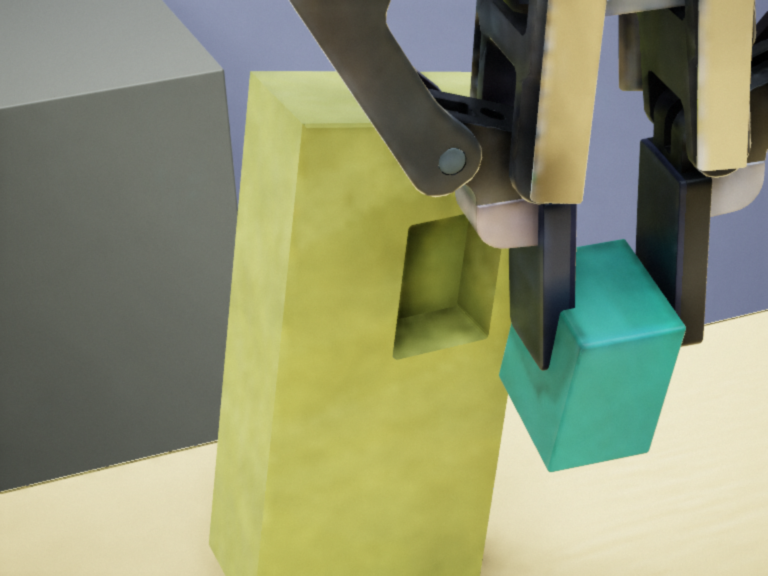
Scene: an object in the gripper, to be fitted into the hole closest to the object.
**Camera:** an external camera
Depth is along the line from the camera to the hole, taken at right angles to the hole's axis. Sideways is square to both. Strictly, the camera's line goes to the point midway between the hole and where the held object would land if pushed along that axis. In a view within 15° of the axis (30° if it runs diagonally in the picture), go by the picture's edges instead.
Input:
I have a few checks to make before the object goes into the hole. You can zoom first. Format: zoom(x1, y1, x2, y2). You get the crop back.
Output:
zoom(320, 50, 740, 470)
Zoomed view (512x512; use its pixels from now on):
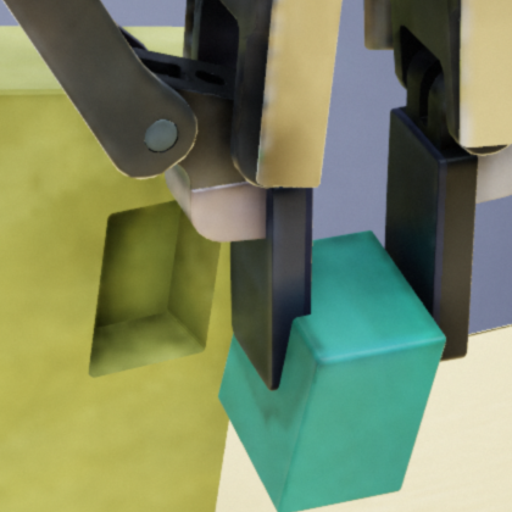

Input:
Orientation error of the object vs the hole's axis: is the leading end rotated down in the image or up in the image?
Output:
up

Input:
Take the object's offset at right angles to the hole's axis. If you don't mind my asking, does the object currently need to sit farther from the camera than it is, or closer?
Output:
closer

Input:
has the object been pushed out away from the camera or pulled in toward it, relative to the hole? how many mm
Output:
pushed out away from the camera, 4 mm
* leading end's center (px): [292, 313]
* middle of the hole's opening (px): [157, 284]
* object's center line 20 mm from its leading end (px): [335, 381]
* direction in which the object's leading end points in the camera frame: [-0.27, -0.55, 0.79]
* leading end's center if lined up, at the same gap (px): [224, 353]
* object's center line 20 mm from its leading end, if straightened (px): [346, 362]
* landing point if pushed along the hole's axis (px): [221, 248]
